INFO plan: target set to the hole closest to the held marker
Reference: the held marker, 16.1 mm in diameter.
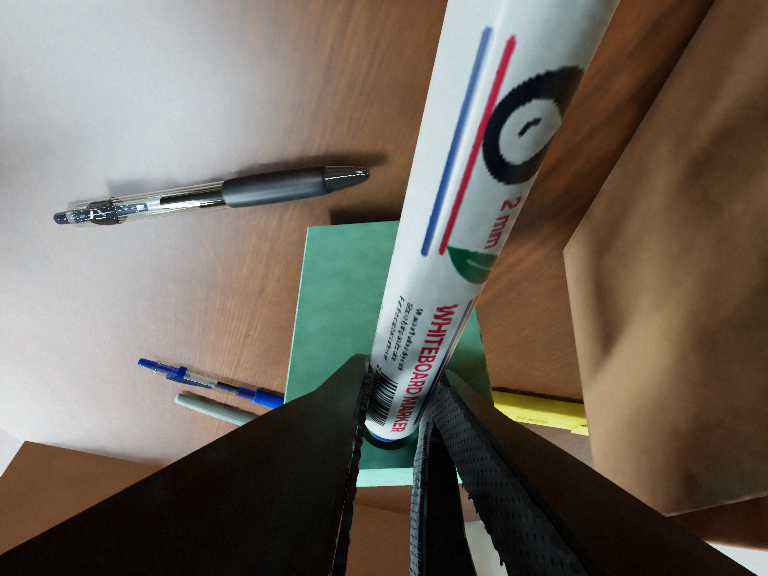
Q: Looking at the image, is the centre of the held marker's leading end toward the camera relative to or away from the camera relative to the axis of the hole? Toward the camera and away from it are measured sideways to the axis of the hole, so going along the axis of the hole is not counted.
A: Toward
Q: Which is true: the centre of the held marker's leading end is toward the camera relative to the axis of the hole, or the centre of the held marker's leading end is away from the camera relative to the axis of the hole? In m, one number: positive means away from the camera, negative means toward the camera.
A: -0.0021
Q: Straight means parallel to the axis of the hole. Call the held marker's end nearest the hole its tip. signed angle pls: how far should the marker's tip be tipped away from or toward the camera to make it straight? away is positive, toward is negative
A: +2°
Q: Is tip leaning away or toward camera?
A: toward
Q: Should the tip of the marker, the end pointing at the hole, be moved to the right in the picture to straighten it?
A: Yes
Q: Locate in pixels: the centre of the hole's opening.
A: [390, 415]
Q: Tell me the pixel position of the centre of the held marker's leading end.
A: [386, 421]
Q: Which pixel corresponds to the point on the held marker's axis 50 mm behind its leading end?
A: [424, 310]
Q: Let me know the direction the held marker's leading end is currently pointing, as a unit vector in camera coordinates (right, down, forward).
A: [-0.14, 0.65, 0.74]
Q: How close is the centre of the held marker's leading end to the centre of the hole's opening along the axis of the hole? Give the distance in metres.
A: 0.0015 m
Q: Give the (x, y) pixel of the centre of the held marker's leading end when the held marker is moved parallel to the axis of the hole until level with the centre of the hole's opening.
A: [386, 423]
